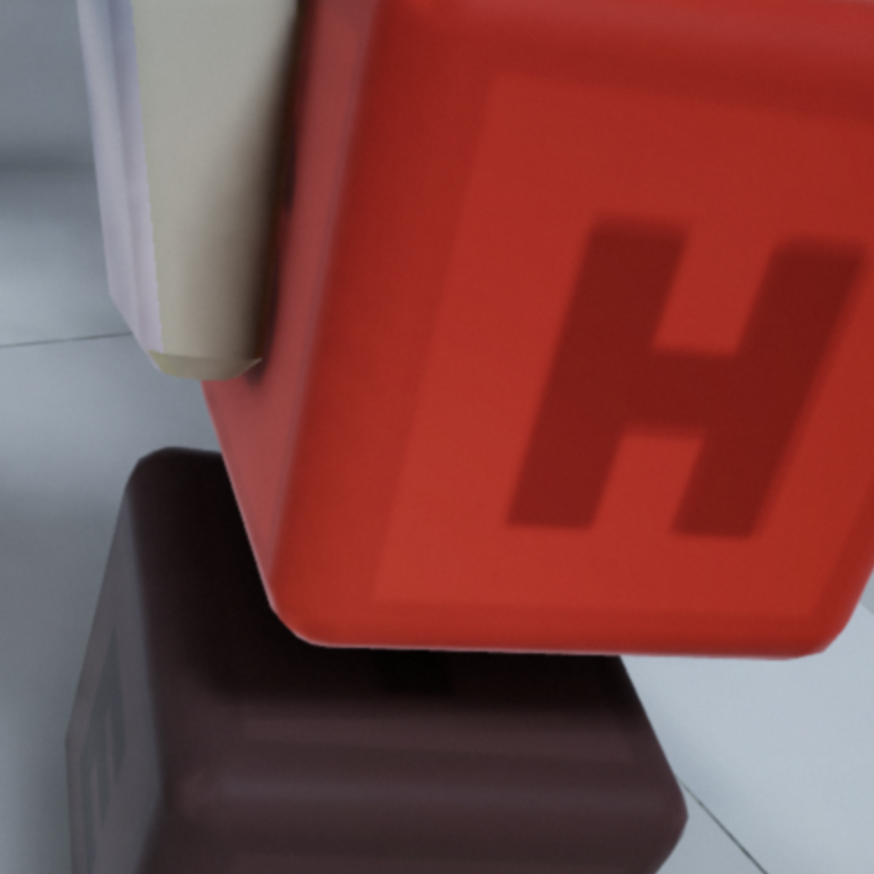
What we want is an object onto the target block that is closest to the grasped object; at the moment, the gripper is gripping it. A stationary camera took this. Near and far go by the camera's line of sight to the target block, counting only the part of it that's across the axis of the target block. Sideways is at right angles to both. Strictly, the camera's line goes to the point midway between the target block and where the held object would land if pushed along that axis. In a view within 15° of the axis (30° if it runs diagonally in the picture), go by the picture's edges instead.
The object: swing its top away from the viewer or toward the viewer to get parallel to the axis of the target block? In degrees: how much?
7° toward
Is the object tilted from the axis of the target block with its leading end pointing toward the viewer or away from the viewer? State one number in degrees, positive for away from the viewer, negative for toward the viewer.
-7
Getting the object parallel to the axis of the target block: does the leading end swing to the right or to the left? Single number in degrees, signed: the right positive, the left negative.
-9
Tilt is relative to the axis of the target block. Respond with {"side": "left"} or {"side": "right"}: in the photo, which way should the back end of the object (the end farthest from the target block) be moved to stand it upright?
{"side": "right"}
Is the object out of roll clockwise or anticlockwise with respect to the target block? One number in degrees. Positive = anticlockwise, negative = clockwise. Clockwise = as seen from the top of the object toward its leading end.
-1
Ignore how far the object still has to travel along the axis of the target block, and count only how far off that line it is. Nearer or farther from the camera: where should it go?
nearer
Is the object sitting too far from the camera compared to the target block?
Yes
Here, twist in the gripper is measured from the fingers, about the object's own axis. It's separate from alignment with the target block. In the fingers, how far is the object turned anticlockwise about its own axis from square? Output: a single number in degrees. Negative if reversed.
-1
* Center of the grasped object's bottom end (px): (480, 522)
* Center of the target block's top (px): (404, 606)
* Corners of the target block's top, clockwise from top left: (145, 430), (551, 482), (704, 811), (193, 784)
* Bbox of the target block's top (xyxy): [145, 430, 704, 811]
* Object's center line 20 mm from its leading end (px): (565, 215)
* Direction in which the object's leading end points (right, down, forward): [-0.15, 0.82, 0.55]
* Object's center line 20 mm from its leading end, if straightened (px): (611, 244)
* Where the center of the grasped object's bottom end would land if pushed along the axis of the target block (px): (446, 593)
